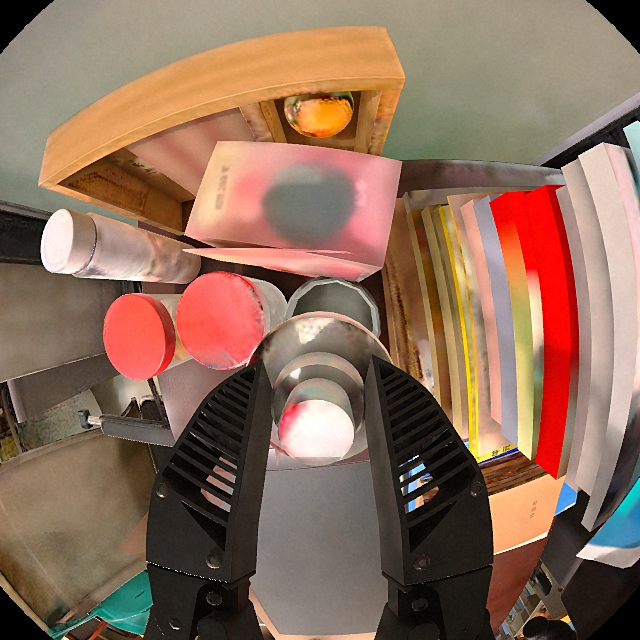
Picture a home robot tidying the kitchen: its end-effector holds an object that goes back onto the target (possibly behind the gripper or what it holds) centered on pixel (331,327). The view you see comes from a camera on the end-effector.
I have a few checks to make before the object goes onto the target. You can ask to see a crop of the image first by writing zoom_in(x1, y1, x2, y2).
zoom_in(180, 240, 440, 500)
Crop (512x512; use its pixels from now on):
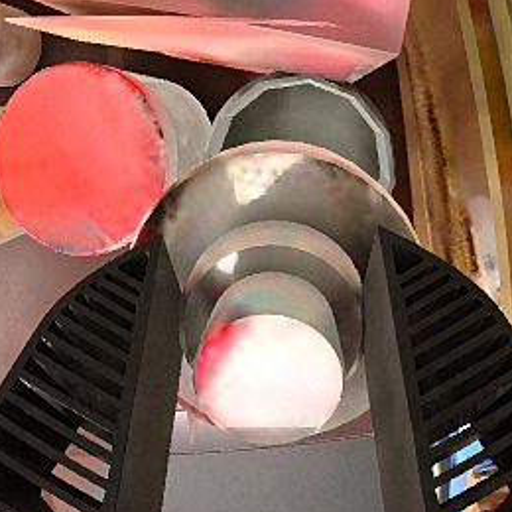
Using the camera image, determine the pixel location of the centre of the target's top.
[298, 171]
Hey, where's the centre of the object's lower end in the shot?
[277, 276]
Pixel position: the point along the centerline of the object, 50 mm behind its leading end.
[269, 368]
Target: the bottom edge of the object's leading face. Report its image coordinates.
[277, 396]
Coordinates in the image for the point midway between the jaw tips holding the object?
[270, 272]
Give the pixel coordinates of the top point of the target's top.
[299, 74]
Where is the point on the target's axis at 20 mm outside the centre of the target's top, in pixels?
[298, 180]
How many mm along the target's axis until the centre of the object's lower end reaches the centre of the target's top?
Hard to tell when looking along the axis: about 21 to 37 mm. A look from the side would help.
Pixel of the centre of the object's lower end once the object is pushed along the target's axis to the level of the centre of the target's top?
[282, 241]
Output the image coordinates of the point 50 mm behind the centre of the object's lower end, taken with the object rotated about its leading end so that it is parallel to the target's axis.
[261, 374]
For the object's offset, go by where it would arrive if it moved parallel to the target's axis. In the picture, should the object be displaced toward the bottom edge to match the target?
No
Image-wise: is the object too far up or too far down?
Too far down
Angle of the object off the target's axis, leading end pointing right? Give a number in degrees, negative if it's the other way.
-1
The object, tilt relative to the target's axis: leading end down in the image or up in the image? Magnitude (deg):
down, 1°
